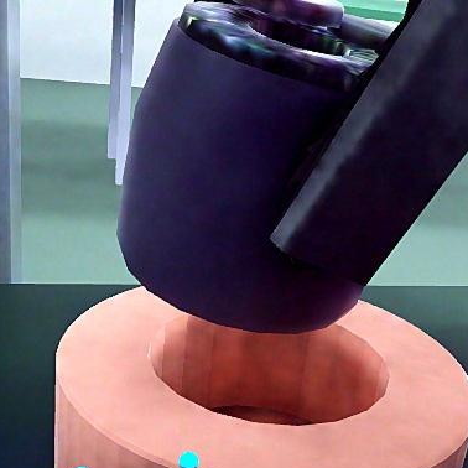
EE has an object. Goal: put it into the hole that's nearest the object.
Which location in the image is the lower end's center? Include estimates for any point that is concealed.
(238, 268)

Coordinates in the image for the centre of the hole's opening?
(269, 357)

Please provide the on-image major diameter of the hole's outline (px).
242 px

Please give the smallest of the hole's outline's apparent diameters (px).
116 px

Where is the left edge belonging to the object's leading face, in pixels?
(120, 238)

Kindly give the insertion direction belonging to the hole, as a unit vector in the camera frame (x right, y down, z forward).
[-0.12, 0.91, 0.40]

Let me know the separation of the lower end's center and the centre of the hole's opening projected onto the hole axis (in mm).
21 mm

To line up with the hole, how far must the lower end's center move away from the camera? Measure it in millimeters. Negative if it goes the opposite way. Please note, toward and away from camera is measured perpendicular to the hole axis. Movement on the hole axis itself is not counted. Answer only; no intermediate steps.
4

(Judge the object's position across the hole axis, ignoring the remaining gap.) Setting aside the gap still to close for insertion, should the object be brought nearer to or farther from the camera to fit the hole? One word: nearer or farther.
farther

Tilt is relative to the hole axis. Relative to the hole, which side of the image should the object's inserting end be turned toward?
Right

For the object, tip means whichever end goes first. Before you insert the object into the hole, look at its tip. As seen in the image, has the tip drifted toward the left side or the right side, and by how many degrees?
The left side, 8 degrees

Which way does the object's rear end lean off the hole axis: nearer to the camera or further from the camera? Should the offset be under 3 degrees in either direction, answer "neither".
nearer
